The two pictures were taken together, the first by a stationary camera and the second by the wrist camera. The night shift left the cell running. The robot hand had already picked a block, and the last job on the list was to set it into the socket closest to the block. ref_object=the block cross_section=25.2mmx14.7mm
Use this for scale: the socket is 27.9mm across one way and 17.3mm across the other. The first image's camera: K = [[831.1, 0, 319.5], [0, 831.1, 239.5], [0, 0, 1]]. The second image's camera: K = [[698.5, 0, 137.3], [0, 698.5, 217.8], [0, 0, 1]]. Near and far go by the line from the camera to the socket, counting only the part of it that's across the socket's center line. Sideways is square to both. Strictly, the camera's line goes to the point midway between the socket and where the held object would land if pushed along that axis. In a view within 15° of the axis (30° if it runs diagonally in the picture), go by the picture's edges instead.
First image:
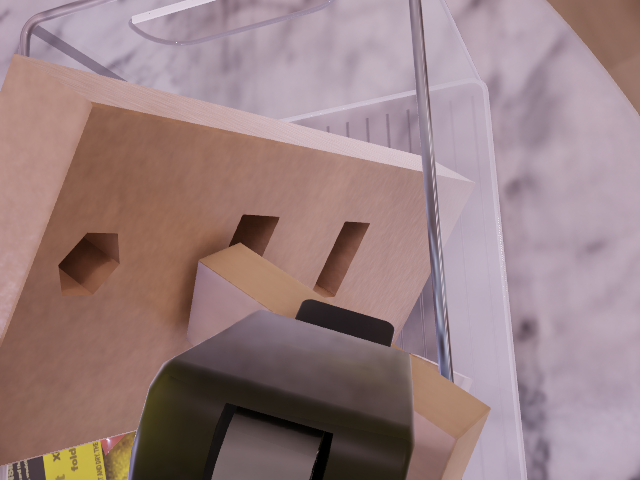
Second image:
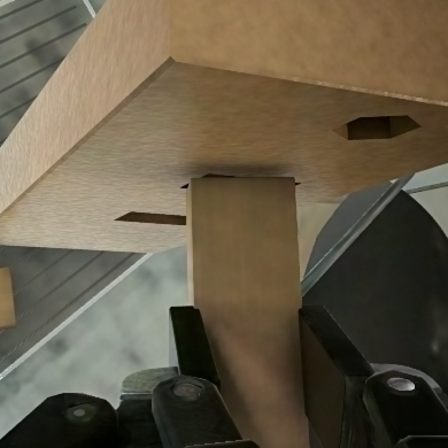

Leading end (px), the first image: (212, 291)
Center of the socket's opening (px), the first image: (241, 262)
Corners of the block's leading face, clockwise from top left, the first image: (197, 259), (240, 241), (225, 319), (185, 340)
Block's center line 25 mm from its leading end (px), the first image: (284, 342)
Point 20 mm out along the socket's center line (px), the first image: (297, 299)
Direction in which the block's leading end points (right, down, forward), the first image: [-0.75, -0.47, 0.46]
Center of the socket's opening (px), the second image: (239, 185)
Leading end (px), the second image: (238, 184)
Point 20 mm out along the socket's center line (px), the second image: (241, 259)
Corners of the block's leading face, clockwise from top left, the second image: (190, 177), (295, 176), (281, 190), (185, 191)
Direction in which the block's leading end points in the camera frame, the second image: [-0.01, -0.98, 0.19]
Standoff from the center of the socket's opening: 2.7 mm
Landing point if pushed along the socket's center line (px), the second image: (238, 173)
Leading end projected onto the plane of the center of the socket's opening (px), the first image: (205, 286)
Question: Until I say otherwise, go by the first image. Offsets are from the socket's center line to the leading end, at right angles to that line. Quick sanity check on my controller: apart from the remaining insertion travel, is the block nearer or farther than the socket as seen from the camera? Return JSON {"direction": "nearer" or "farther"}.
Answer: {"direction": "nearer"}
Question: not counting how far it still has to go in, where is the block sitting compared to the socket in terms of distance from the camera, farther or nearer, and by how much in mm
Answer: nearer, 7.9 mm
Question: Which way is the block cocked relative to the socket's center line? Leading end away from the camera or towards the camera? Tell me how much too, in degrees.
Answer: 1° away
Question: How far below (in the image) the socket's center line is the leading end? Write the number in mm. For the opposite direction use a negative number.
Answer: 10.5
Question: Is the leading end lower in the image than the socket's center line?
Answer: Yes
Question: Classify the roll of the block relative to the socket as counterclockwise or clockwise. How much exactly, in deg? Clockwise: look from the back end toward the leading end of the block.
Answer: 20° counterclockwise
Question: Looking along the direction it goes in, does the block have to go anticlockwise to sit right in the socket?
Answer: No
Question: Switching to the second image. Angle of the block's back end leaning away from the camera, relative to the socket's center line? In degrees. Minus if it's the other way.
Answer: 0
